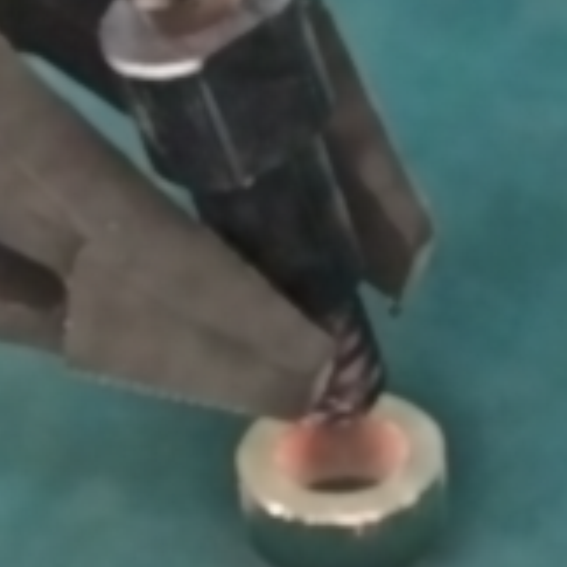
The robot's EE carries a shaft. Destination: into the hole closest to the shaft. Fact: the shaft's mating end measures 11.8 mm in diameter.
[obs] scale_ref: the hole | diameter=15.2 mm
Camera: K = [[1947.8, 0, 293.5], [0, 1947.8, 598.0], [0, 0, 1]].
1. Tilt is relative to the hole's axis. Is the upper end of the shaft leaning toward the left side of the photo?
Yes

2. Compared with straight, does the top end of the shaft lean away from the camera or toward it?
toward

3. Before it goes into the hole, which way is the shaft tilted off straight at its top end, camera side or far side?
Camera side

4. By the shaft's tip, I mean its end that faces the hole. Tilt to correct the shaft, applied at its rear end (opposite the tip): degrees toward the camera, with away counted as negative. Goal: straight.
-7°
